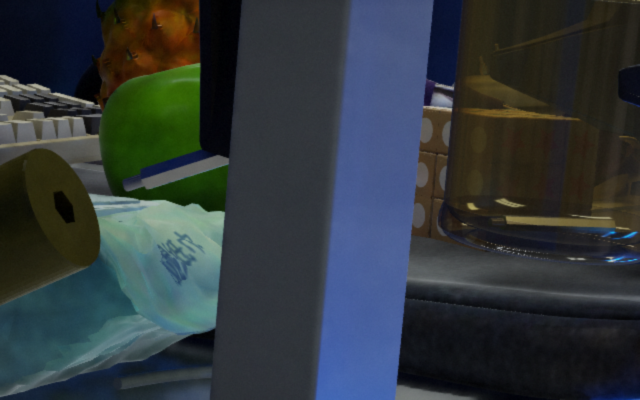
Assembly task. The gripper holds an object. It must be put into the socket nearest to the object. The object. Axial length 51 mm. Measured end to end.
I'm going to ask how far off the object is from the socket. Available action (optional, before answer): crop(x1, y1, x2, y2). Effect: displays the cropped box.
crop(10, 50, 230, 270)
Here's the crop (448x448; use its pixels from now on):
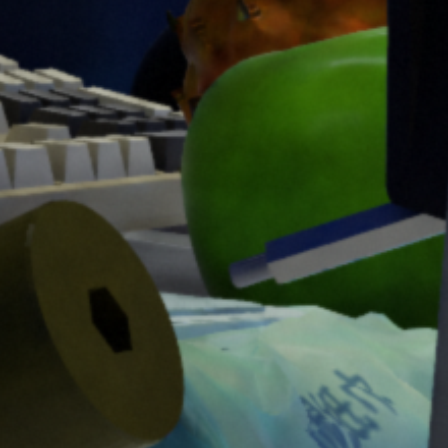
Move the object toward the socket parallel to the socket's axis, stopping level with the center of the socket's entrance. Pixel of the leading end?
[125, 324]
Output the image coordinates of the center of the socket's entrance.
[110, 319]
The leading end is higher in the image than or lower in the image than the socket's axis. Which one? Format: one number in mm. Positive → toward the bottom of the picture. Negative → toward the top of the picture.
1.3
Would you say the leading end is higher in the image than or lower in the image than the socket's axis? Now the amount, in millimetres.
Lower, 1.3 mm
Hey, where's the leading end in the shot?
[233, 276]
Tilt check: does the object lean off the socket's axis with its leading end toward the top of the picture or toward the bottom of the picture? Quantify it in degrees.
Up, 6 deg
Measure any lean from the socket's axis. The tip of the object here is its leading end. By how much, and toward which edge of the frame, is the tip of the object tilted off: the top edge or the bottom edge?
6° toward the top edge
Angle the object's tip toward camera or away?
away
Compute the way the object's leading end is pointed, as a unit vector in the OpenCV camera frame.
[-0.93, 0.29, 0.22]
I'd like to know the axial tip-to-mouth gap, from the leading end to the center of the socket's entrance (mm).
14.3 mm
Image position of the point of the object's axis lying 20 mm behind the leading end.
[399, 223]
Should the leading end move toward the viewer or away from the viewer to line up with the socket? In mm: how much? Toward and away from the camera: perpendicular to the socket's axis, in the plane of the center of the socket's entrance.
Toward, 2.9 mm
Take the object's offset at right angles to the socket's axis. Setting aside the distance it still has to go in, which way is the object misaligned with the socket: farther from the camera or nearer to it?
Farther
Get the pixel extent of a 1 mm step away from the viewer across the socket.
4.1
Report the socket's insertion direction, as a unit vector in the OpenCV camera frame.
[-0.88, 0.38, 0.29]
